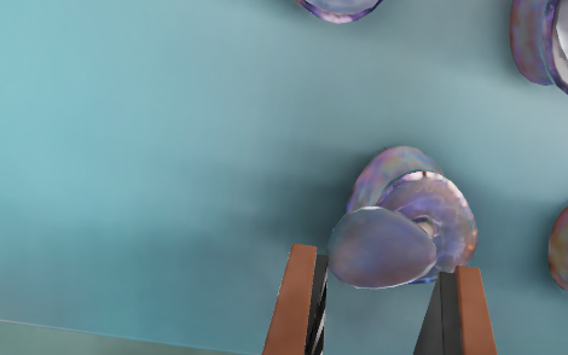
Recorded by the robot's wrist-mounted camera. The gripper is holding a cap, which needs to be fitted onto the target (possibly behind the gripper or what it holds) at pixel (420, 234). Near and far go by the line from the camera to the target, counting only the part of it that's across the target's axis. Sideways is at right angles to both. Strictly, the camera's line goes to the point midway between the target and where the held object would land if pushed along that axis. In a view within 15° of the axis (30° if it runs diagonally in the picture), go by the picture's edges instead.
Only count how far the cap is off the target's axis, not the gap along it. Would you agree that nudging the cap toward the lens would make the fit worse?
Yes

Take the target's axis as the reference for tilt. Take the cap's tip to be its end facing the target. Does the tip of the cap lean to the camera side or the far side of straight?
It leans to the camera side, by 16°.

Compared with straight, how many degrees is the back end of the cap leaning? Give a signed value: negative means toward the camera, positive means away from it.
+16°

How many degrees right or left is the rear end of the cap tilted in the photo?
19° left.

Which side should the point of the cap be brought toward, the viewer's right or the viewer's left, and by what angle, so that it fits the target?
The viewer's left, 19°

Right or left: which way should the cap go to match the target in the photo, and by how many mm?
Right, 8.1 mm

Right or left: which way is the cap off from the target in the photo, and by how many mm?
Left, 8.1 mm

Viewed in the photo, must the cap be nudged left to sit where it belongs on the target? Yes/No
No
